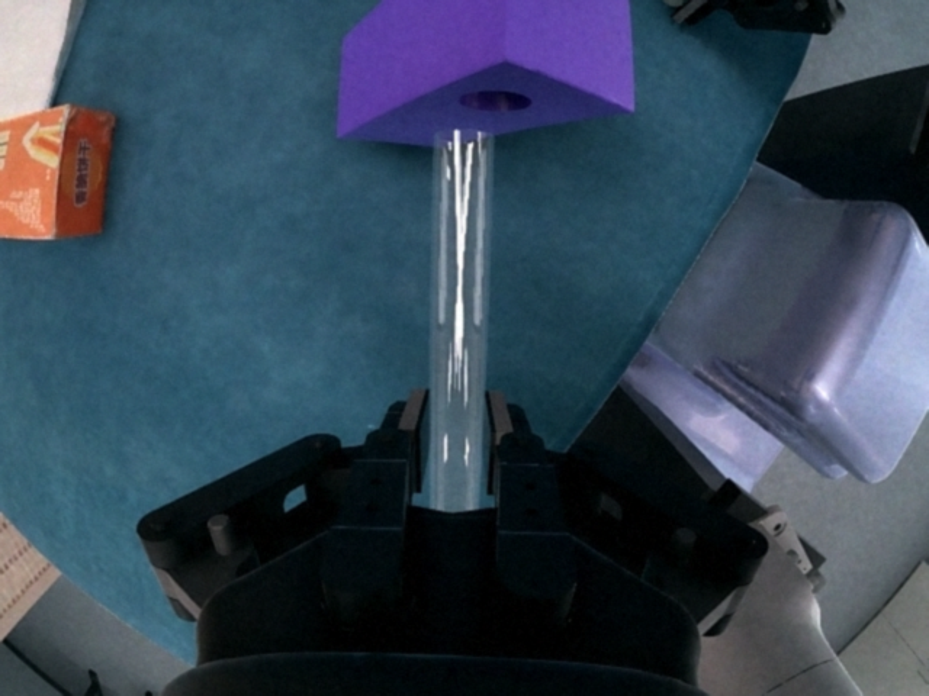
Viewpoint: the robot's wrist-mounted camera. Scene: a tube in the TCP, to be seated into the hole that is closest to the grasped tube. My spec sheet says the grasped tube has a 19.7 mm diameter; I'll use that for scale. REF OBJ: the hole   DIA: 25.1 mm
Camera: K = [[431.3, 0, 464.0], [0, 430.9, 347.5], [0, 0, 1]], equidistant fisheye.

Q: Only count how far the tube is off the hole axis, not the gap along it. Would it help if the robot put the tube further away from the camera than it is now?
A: Yes
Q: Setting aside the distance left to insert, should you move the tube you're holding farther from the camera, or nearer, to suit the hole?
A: Farther
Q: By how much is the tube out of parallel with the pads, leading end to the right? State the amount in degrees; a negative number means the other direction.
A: 0
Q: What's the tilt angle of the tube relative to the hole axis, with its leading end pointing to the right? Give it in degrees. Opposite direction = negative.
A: 0
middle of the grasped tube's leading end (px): (464,135)
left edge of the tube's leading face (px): (434,135)
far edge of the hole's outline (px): (493,111)
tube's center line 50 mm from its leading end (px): (459,284)
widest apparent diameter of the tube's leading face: 60 px
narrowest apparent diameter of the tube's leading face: 14 px
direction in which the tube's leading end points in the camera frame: [0.03, -0.97, -0.25]
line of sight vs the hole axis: 73 deg
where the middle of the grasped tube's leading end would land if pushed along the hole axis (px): (465,98)
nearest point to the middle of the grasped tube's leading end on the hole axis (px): (494,138)
